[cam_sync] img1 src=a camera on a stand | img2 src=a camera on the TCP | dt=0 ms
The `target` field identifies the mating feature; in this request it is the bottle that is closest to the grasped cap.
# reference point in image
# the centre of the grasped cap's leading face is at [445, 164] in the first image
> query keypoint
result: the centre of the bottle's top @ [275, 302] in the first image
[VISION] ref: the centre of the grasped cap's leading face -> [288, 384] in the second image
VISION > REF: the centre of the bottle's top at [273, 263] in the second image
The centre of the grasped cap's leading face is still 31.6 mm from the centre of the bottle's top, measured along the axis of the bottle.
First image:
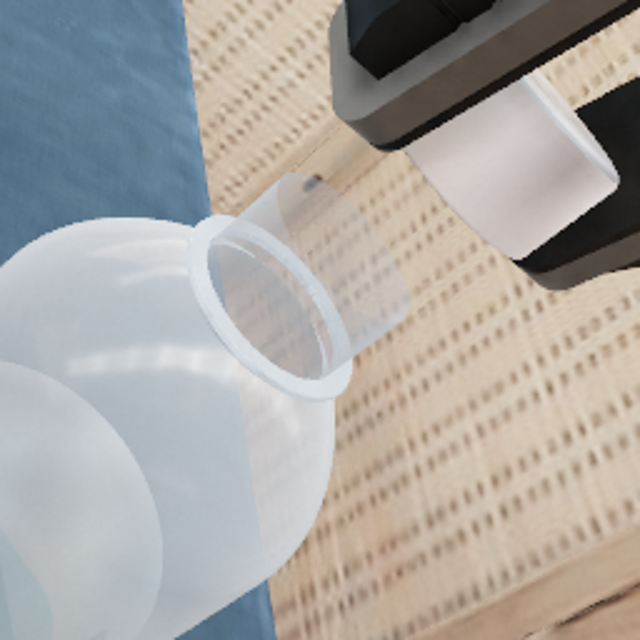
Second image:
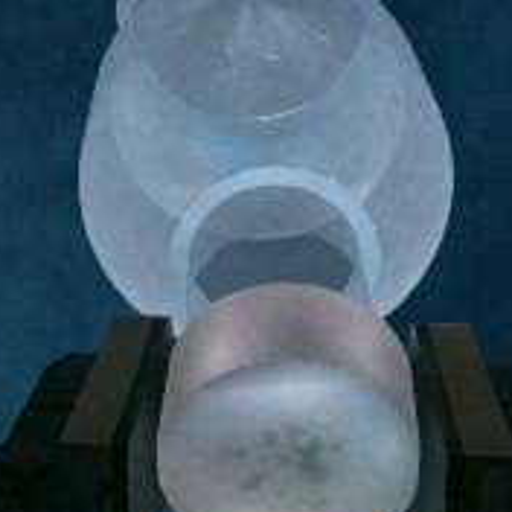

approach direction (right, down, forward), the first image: [-0.66, 0.59, 0.46]
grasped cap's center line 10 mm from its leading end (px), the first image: [509, 113]
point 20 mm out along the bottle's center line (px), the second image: [281, 337]

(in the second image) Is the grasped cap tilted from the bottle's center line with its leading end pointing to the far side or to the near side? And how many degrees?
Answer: 3.5 deg to the near side

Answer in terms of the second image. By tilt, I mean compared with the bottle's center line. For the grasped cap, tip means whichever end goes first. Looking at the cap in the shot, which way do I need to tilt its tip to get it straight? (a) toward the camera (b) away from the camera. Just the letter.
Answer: b
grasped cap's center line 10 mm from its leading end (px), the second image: [288, 439]
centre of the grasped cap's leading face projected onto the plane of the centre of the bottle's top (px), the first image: [274, 304]
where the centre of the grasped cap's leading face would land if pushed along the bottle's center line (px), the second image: [275, 259]
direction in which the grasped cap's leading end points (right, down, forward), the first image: [-0.70, 0.60, 0.38]
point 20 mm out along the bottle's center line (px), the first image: [379, 217]

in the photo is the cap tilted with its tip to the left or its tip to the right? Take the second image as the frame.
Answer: right

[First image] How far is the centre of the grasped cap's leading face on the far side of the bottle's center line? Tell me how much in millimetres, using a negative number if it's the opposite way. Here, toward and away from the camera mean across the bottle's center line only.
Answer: -0.6
